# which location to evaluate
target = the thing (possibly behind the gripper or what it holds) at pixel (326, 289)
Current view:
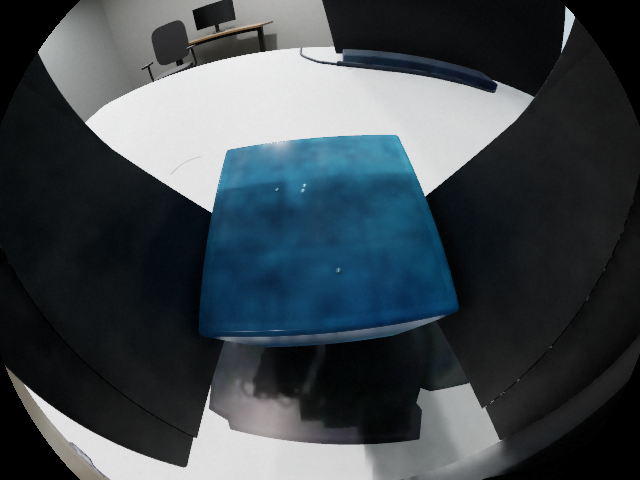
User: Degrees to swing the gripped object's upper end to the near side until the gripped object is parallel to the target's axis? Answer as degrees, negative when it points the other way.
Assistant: -5
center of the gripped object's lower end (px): (324, 281)
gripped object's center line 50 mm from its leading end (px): (320, 227)
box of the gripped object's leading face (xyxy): [264, 223, 394, 347]
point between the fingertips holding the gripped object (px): (319, 239)
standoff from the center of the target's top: 9 mm
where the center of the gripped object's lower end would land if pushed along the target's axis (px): (324, 288)
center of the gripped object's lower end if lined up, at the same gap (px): (325, 282)
